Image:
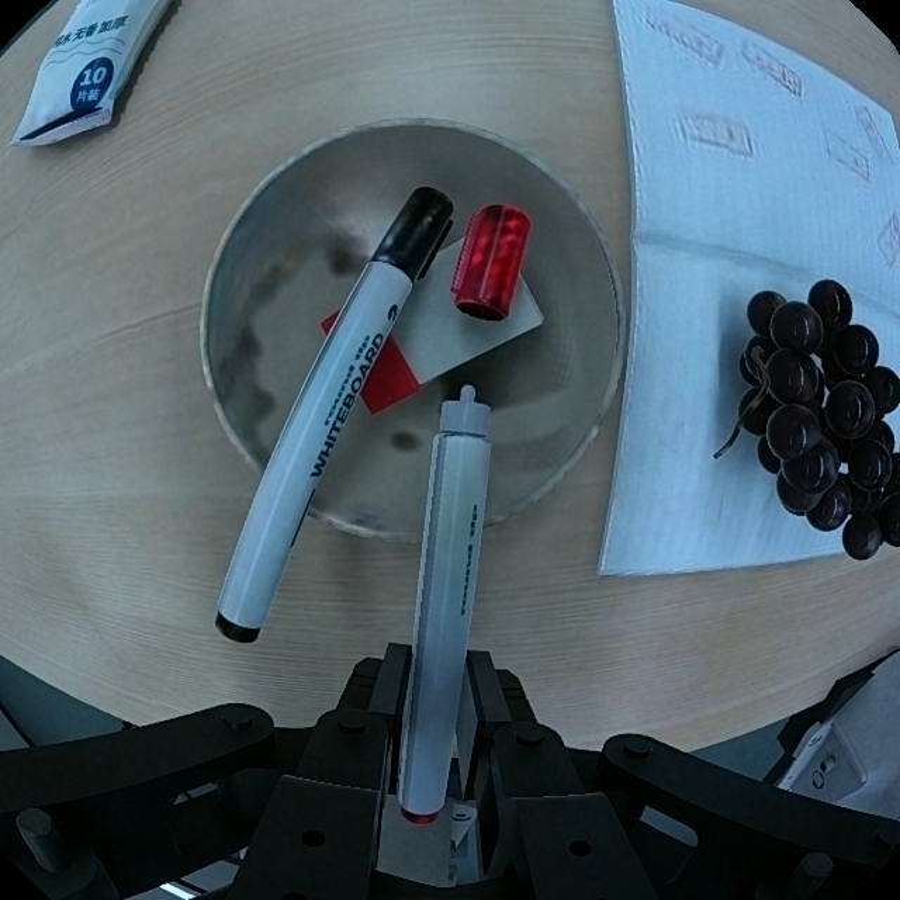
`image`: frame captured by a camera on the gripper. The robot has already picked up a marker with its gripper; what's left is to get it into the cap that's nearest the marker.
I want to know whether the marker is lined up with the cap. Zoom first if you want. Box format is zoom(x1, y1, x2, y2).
zoom(300, 260, 640, 600)
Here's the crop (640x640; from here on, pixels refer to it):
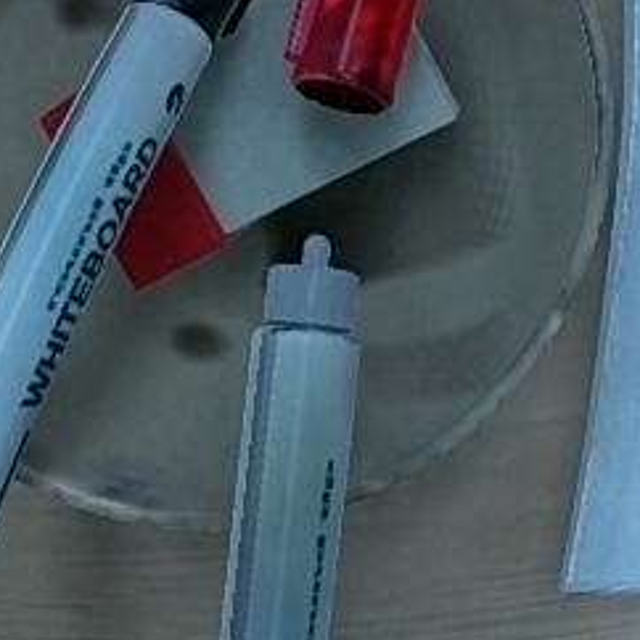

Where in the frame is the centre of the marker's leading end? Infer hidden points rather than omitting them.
(318, 234)

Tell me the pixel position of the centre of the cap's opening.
(340, 97)

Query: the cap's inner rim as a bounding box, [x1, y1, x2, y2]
[296, 80, 384, 114]

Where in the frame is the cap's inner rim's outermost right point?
(384, 109)

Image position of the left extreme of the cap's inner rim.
(295, 86)

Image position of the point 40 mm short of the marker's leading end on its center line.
(283, 548)

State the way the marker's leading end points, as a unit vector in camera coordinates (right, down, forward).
[0.11, -0.99, 0.05]

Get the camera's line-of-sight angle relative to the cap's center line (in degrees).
73 degrees

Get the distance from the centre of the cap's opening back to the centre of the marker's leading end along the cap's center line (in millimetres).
20 mm

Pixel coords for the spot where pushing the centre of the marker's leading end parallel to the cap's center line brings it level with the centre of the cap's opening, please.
(356, 86)

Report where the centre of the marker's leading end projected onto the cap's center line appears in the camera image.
(303, 237)

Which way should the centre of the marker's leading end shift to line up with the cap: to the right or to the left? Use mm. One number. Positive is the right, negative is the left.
-2

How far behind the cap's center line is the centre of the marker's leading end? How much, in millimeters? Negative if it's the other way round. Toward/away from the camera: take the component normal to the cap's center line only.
-7

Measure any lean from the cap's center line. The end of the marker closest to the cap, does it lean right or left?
It leans left.

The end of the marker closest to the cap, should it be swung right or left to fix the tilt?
It should be swung right.

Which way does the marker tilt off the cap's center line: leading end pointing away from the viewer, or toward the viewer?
Away
